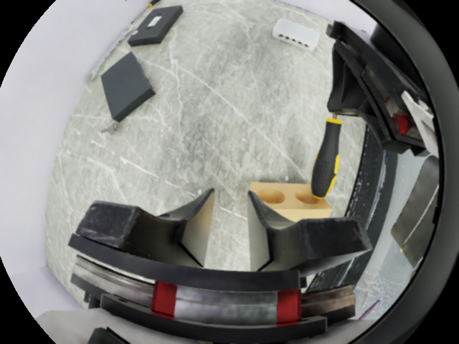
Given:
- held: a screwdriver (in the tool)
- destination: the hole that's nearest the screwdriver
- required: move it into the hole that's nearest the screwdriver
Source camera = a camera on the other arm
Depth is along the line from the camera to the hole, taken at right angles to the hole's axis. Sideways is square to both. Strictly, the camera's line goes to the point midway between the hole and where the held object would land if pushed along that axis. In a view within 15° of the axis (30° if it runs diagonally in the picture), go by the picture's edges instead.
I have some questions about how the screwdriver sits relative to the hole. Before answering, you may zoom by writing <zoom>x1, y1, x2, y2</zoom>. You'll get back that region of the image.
<zoom>270, 110, 400, 240</zoom>
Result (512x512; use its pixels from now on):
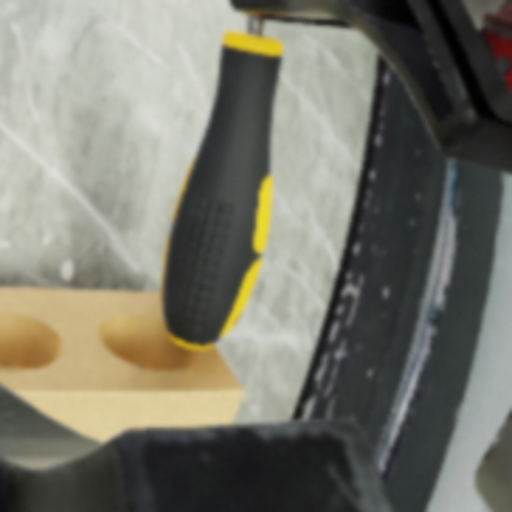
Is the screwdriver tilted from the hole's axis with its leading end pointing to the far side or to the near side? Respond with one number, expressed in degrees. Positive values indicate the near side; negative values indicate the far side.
+1
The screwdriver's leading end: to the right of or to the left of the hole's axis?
Right
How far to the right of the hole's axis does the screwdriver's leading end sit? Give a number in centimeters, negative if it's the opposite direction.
+1.37
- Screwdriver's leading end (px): [190, 338]
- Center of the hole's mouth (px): [149, 341]
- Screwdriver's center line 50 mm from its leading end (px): [226, 199]
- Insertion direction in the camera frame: [-0.01, 0.90, 0.44]
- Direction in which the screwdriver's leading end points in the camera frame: [-0.01, 0.91, 0.42]
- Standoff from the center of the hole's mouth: 0.30 cm
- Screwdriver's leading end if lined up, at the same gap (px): [151, 333]
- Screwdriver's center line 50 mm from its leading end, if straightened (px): [229, 201]
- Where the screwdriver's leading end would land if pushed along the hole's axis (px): [188, 345]
